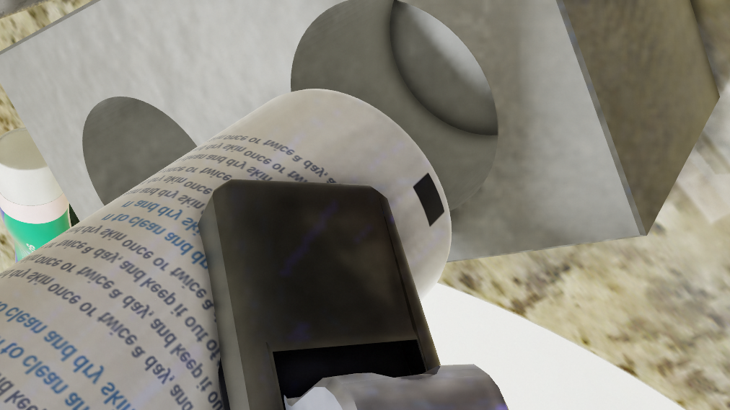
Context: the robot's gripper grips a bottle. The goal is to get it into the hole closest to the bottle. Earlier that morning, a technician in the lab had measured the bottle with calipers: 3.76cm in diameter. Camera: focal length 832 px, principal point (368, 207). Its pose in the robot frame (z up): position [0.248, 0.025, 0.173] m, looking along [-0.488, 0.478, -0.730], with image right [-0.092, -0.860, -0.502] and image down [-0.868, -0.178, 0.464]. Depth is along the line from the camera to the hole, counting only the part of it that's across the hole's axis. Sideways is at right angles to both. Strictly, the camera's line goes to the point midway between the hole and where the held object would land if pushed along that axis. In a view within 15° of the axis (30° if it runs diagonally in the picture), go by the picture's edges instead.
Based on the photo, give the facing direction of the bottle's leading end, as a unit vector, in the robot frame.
[0.03, -0.04, -1.00]
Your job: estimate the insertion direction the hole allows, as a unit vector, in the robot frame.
[0.00, 0.00, -1.00]
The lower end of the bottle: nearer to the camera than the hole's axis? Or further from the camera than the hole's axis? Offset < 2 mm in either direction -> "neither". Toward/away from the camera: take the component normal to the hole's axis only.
neither
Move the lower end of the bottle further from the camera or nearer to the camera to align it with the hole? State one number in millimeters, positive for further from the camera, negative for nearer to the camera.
0.3
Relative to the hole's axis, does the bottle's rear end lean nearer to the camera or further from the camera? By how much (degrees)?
further, 3 deg
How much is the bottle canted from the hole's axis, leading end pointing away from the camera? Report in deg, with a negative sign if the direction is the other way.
-3
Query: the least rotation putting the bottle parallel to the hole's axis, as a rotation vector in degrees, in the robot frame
[3, 2, 0]
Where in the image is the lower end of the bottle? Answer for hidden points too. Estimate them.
(352, 193)
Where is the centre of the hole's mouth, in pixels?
(388, 113)
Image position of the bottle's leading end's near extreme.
(421, 139)
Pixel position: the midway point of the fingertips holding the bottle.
(241, 277)
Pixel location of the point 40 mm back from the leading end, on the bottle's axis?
(171, 349)
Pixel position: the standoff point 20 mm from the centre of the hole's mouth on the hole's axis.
(325, 163)
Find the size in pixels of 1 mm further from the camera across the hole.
4.6
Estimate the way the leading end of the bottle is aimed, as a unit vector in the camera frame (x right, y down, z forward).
[0.54, -0.48, 0.69]
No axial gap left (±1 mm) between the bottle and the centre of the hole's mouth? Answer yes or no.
no
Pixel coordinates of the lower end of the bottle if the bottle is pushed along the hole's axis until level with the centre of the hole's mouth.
(412, 141)
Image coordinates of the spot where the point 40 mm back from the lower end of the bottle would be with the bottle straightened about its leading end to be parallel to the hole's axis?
(179, 345)
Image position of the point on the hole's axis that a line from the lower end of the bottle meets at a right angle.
(325, 163)
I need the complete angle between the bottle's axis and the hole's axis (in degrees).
3 deg
